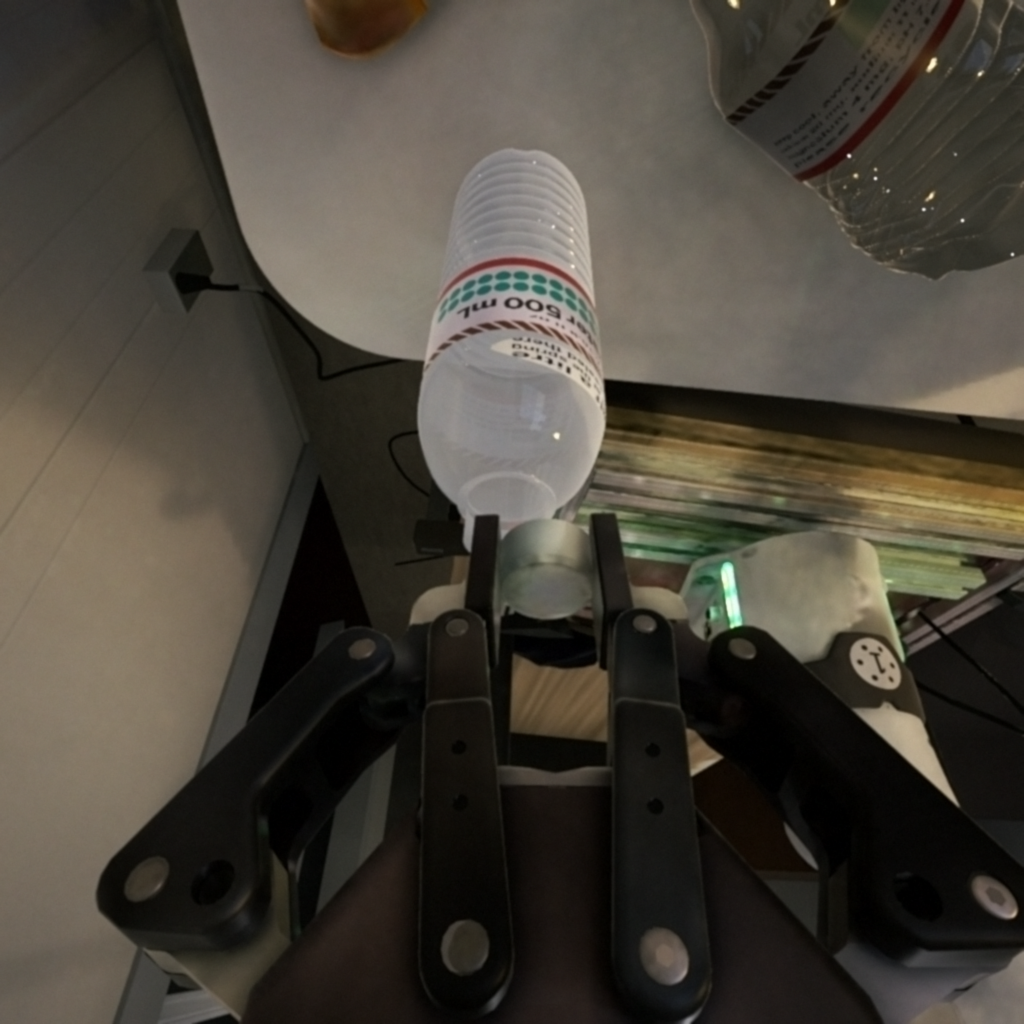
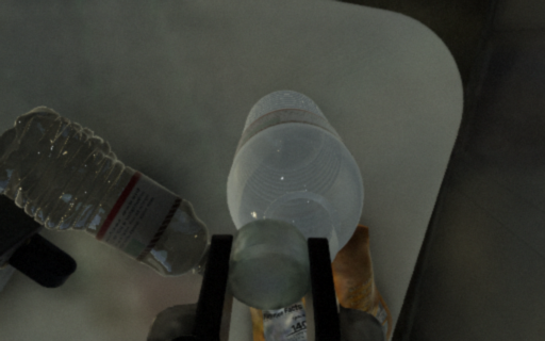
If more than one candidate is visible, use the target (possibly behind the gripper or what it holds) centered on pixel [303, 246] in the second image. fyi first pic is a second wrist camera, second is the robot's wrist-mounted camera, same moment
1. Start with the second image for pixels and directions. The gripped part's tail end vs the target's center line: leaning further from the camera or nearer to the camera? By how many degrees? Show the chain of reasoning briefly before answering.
Leading end at [268, 251]
10 mm back along its center line: [268, 272]
If it were straight, that would be at [268, 268]
The difference has a component of 4.5 px further from the camera
At about 2.77 px/mm, that's 4.5 / 2.77 = 1.6 mm
Its tail end leans asin(1.6 / 10) = 9° that way, so its leading end points nearer to the camera
Answer: 9° further
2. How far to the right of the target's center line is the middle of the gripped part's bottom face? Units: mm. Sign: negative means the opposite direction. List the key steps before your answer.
Leading end at [268, 251], target at [303, 246]
Gap along the axis ≈ 3.7 mm
Pushed straight on, it lands at [268, 246]
Its miss has a component of 34.8 px to the left
Scale that way ≈ 2.89 px/mm
Offset = 34.8 / 2.89 = 12.0 mm
Answer: -12.0
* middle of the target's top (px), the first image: [504, 542]
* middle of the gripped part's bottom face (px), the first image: [546, 552]
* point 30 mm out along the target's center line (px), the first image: [500, 639]
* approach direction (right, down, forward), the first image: [0.03, -0.80, 0.59]
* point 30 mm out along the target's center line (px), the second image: [311, 300]
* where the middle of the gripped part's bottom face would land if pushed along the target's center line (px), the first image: [546, 541]
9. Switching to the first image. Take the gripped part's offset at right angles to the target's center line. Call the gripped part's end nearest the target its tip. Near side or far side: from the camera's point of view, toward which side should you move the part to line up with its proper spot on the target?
Far side
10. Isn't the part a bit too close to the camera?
Yes
